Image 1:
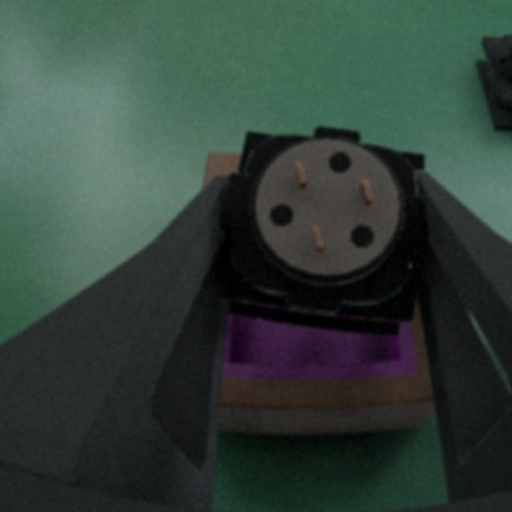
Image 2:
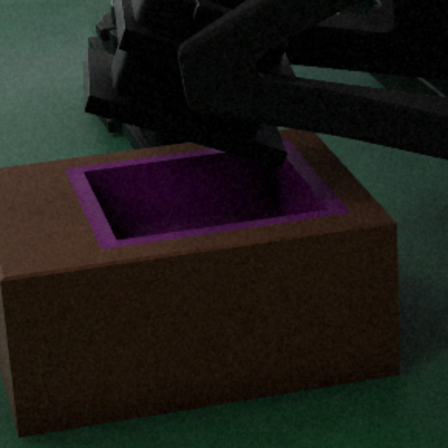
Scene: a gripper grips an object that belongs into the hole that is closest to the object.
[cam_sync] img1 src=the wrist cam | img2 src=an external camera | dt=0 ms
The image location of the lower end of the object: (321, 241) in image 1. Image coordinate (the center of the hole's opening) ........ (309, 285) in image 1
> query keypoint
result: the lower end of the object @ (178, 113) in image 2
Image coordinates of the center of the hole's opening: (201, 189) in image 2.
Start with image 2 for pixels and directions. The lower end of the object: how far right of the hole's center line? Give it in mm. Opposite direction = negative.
-4
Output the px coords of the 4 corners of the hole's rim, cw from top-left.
(83, 171), (275, 145), (328, 209), (116, 240)
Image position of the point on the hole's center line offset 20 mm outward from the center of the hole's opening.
(195, 105)
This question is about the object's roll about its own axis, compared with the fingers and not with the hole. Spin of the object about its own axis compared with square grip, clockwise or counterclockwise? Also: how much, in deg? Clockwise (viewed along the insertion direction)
clockwise, 9°
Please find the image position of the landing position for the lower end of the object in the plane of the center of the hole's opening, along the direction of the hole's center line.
(183, 187)
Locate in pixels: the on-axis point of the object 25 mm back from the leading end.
(212, 7)
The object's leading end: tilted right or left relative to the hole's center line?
left
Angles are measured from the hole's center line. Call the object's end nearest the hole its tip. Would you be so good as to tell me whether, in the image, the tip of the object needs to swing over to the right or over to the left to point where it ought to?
It needs to swing 21° over to the right.
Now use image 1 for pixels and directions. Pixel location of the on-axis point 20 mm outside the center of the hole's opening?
(311, 248)
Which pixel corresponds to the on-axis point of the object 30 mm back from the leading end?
(326, 212)
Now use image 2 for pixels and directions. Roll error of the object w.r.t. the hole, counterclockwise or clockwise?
clockwise
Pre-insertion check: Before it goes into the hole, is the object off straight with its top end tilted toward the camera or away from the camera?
Its top end is tilted 3° away from the camera.
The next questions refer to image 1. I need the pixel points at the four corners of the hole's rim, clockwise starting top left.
(234, 215), (381, 215), (401, 360), (221, 362)
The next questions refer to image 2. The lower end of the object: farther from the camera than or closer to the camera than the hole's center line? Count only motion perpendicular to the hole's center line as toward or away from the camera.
farther
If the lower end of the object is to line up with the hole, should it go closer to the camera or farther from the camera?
closer
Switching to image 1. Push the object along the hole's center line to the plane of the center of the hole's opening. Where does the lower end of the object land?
(319, 274)
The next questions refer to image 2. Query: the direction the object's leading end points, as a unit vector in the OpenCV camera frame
[-0.31, 0.90, 0.32]
